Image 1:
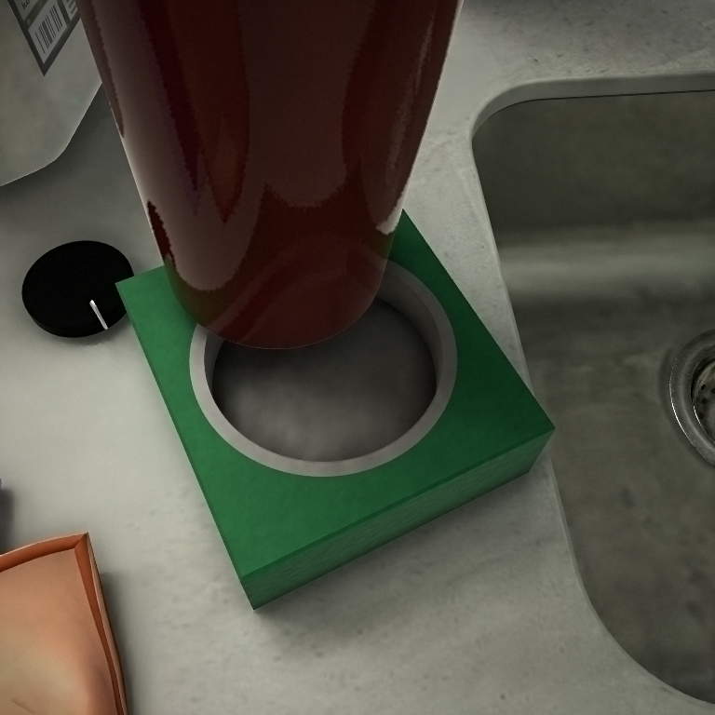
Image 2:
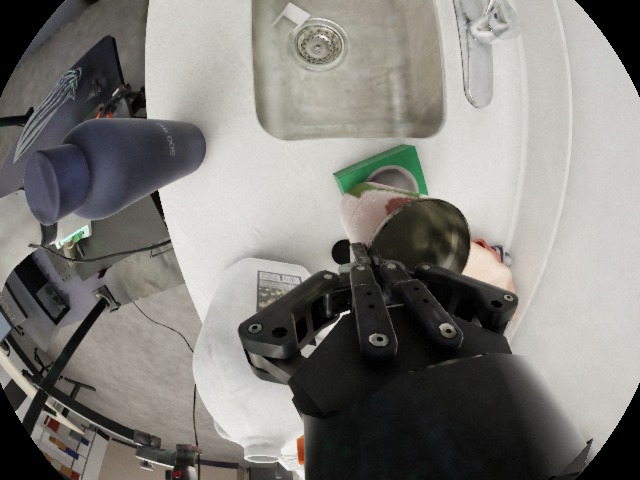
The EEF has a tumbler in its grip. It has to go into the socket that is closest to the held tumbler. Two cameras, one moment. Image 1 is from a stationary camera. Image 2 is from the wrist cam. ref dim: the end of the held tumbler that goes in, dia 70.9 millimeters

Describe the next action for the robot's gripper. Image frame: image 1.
Tilt the tumbler's tail end 3° left, pivoting on its leading end. Shift the tumbler 1.3 cm right and 3.3 cm towards the camera. Then push it straight in.
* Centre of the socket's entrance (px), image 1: [324, 350]
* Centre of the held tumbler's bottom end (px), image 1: [276, 260]
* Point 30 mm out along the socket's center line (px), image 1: [322, 294]
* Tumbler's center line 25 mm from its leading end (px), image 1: [275, 207]
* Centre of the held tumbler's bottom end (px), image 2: [366, 209]
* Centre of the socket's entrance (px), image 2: [390, 197]
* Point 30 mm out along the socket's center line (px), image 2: [401, 204]
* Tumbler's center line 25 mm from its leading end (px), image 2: [373, 215]
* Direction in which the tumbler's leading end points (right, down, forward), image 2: [-0.11, -0.36, 0.93]
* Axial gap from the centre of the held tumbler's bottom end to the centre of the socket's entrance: 0.3 cm
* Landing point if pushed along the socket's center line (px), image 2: [365, 209]
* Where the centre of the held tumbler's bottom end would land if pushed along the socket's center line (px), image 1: [277, 267]
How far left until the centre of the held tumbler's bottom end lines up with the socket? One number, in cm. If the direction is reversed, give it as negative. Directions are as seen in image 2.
-3.2
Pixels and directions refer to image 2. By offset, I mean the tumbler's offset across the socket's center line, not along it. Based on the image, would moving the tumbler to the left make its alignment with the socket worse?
Yes
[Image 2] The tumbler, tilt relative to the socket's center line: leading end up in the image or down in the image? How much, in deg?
3° down
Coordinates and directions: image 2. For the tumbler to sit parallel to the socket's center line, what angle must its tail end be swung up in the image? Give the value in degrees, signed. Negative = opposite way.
-3
